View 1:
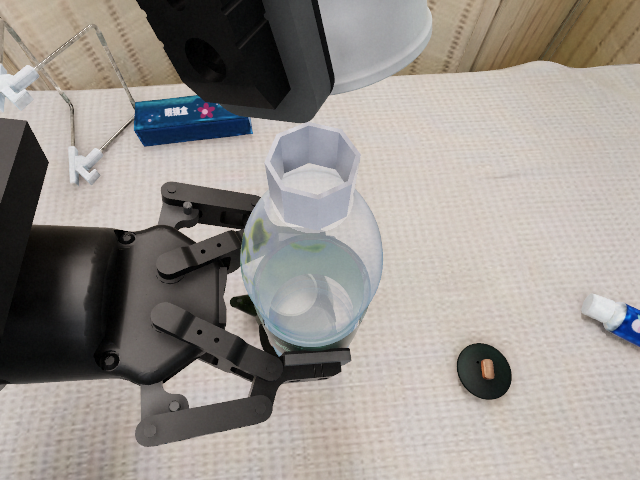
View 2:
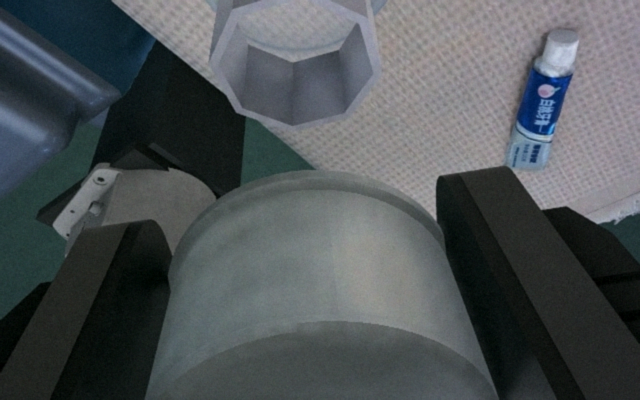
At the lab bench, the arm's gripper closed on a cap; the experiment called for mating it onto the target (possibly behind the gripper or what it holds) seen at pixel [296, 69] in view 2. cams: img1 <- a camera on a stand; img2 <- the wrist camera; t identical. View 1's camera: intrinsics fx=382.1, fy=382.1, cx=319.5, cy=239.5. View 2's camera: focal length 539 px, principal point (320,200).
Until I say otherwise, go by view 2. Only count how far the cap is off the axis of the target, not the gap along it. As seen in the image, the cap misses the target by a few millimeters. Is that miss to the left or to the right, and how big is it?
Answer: To the right, 2 mm
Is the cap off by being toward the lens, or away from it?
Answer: Away from the lens, 5 mm.
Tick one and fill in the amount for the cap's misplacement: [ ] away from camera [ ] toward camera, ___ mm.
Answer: Away from camera, 5 mm
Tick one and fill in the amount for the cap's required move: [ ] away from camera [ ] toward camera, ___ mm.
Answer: Toward camera, 5 mm
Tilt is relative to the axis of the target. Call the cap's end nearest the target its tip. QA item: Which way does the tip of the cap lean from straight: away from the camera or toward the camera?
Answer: The tip leans 18° away from the camera.
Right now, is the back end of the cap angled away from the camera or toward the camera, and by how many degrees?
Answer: Toward the camera, 18 degrees
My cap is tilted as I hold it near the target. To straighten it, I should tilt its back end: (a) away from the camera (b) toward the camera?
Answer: a
